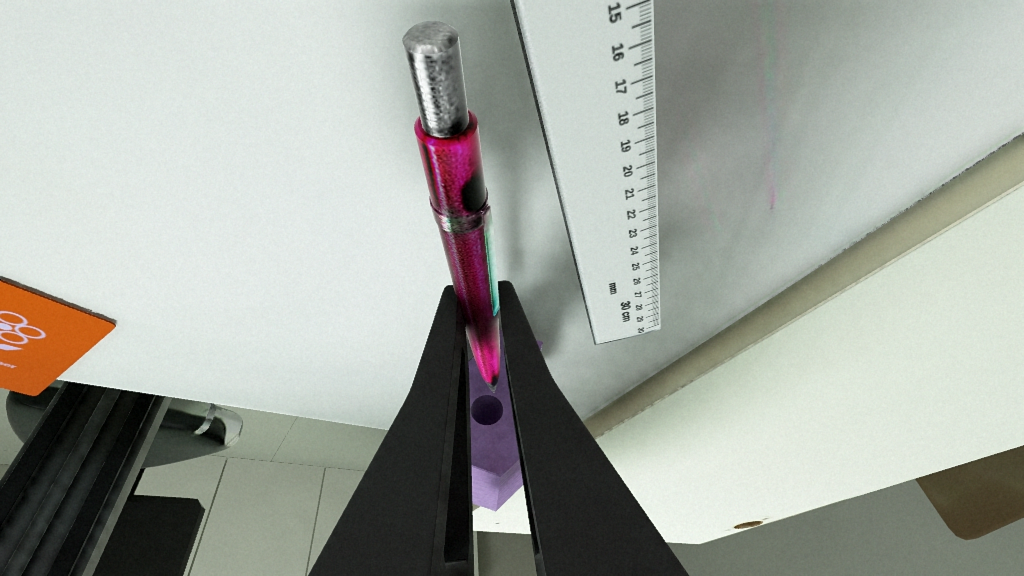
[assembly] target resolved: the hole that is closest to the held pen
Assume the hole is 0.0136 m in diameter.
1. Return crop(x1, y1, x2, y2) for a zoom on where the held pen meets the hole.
crop(420, 330, 550, 460)
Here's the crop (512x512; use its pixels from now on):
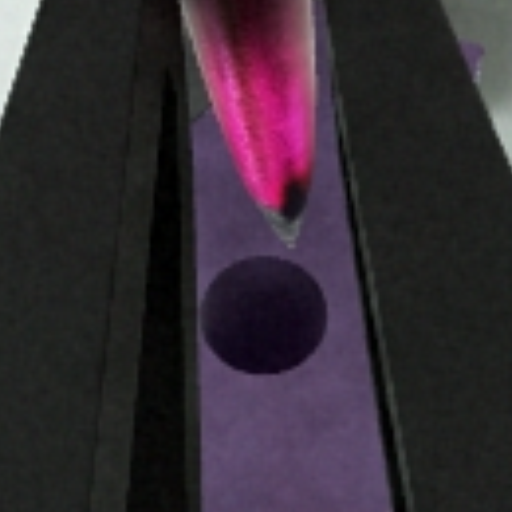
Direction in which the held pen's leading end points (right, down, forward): [0.02, 0.50, 0.86]

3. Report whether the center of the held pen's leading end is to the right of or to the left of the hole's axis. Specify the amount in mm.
Right, 2 mm

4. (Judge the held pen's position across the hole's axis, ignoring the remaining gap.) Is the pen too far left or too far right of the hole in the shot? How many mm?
Right, 2 mm

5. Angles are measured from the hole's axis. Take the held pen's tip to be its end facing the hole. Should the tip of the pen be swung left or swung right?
It should be swung left.

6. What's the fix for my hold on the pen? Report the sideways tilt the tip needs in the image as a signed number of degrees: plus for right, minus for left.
-4°

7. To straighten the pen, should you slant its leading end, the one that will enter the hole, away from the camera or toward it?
toward

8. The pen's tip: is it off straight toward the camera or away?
Away, by 12°.

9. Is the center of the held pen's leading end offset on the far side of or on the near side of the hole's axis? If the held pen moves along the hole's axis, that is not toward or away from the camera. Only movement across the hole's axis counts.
Far side

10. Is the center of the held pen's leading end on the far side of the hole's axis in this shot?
Yes
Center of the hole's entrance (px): (263, 314)
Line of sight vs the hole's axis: 26 deg
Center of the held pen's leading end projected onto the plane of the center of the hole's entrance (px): (288, 274)
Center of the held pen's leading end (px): (290, 242)
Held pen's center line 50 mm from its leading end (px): (257, 56)
